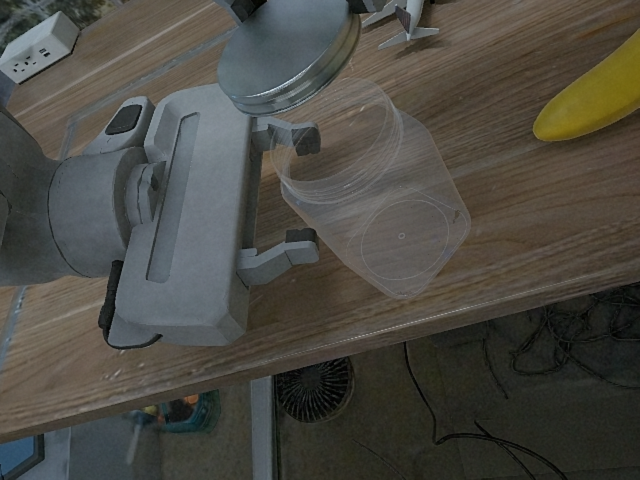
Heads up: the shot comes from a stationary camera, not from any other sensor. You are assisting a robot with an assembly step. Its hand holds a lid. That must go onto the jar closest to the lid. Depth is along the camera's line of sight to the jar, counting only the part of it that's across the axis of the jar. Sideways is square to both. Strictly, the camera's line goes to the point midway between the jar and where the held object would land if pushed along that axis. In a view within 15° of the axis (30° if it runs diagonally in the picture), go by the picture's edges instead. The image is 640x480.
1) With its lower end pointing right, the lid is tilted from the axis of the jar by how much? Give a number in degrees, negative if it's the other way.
1
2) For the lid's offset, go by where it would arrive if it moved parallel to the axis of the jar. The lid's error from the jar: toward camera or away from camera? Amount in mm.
Away from camera, 23.9 mm.
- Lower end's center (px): (293, 57)
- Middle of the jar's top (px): (326, 127)
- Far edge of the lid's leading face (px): (271, 27)
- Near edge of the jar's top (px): (352, 166)
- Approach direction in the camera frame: [0.46, 0.49, 0.74]
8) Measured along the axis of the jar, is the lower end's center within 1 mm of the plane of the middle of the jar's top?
No
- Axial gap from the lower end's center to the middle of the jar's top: 34.1 mm
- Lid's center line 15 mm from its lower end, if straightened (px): (278, 36)
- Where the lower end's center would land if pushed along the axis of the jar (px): (321, 99)
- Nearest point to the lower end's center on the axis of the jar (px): (296, 85)
